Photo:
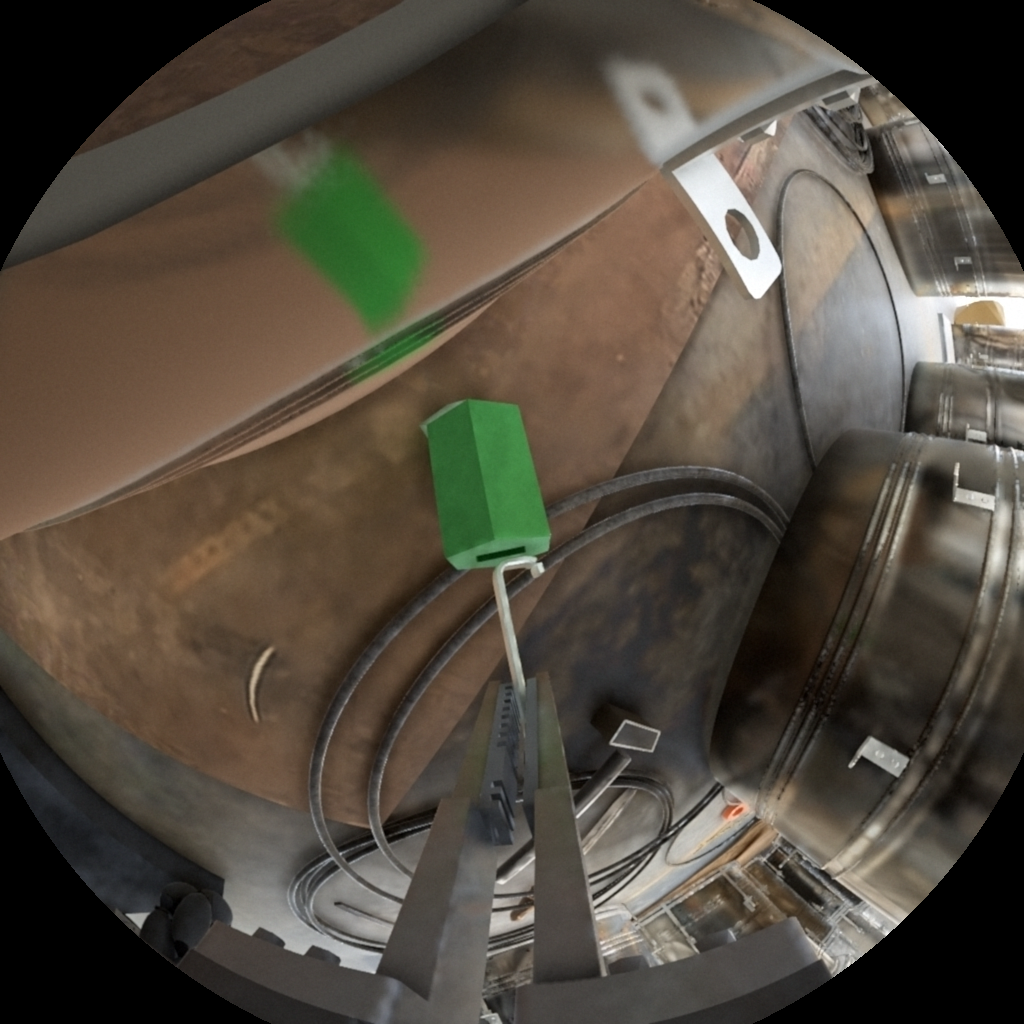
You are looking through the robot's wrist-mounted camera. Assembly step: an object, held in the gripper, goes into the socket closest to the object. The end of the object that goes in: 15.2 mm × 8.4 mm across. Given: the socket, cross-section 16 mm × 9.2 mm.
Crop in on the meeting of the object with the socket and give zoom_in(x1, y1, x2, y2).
zoom_in(390, 490, 600, 700)
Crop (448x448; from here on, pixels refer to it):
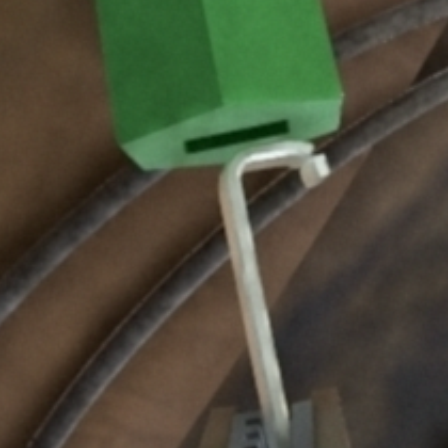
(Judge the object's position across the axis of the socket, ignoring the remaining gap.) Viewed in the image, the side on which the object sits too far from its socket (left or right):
Right
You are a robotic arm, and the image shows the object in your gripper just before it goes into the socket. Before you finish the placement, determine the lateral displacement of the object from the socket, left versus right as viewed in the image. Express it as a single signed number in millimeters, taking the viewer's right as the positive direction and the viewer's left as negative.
+4.1 mm
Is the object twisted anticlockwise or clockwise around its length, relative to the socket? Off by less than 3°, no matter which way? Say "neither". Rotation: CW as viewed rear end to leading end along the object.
Clockwise
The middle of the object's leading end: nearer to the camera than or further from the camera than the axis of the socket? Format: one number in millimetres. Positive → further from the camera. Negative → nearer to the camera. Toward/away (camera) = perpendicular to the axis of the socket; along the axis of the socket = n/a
0.4
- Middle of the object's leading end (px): (266,147)
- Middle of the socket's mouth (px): (235,137)
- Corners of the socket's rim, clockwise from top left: (176,141), (288,118), (290,133), (186,155)
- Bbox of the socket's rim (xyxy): [176, 118, 290, 155]
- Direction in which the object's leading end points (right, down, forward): [-0.19, -0.93, 0.32]
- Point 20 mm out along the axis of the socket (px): (263,272)
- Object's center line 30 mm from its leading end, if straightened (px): (309,351)
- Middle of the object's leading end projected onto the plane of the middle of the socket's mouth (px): (263,132)
